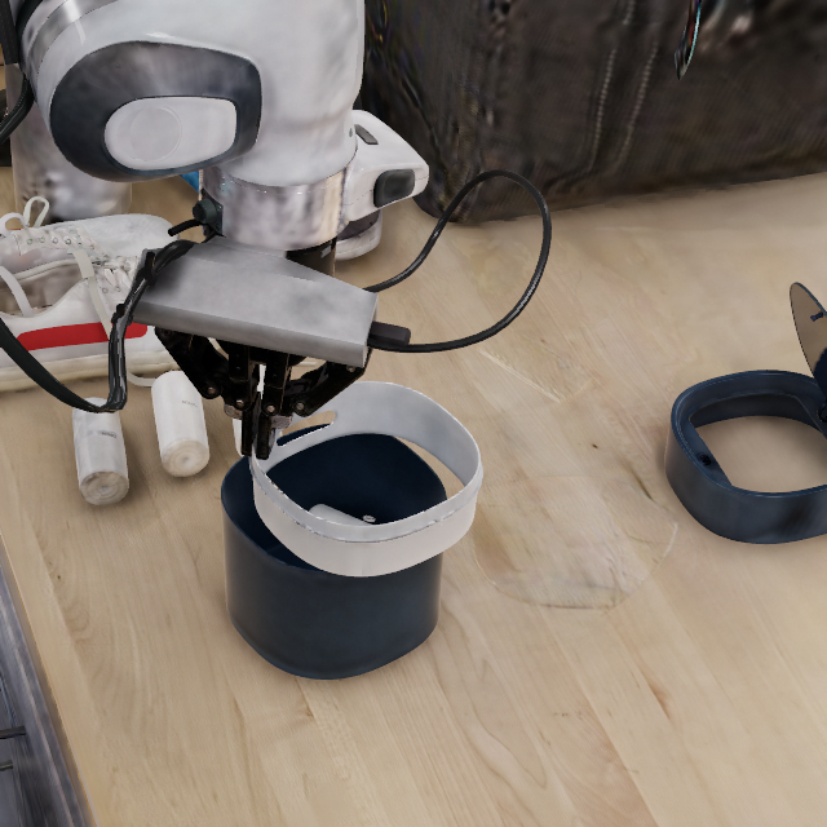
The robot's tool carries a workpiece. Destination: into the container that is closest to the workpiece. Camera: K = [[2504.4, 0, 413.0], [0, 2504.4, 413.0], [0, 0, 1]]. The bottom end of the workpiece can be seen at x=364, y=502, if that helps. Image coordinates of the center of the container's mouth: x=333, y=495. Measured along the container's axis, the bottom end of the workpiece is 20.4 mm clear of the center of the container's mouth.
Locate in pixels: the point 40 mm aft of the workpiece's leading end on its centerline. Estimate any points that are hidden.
x=366, y=452
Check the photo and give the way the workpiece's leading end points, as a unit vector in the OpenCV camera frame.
[-0.05, 0.78, 0.63]
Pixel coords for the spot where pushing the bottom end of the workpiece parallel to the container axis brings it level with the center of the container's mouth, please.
x=363, y=526
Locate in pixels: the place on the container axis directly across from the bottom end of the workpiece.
x=333, y=471
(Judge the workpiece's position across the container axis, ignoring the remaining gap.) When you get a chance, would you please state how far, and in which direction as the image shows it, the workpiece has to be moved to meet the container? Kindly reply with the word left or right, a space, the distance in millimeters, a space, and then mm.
left 19.3 mm
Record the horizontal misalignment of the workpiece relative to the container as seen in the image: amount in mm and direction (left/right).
19.3 mm right
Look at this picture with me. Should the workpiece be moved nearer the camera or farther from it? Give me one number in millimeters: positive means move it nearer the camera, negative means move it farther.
-28.5 mm
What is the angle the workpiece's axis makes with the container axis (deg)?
1°
